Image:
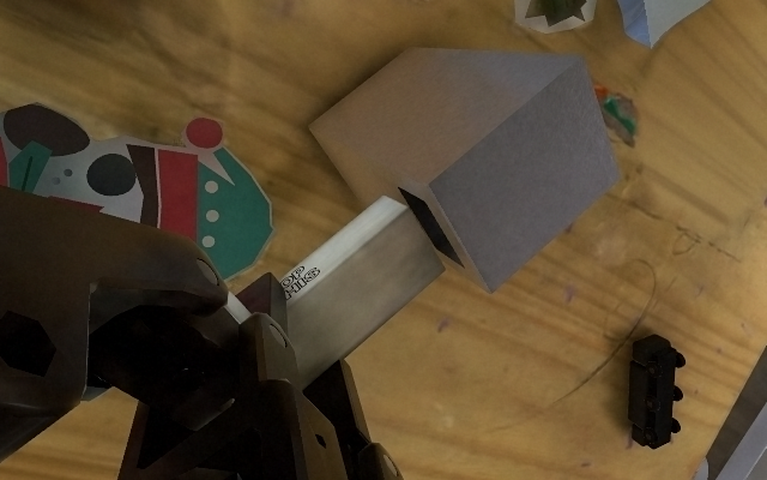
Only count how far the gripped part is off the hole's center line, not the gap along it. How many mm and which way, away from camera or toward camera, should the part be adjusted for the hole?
5.9 mm toward the camera.
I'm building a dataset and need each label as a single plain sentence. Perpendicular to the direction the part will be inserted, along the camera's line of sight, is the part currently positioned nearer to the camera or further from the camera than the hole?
It is positioned further from the camera.
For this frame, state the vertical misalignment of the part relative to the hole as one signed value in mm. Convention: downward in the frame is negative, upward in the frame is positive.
+1.9 mm
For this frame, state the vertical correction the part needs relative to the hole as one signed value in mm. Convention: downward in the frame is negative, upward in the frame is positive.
-1.9 mm
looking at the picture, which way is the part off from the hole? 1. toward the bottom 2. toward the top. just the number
2
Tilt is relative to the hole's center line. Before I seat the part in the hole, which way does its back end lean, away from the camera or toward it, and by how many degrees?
Toward the camera, by 2 degrees.
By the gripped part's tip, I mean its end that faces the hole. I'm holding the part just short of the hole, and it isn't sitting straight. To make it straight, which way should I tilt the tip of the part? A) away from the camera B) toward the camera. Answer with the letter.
B
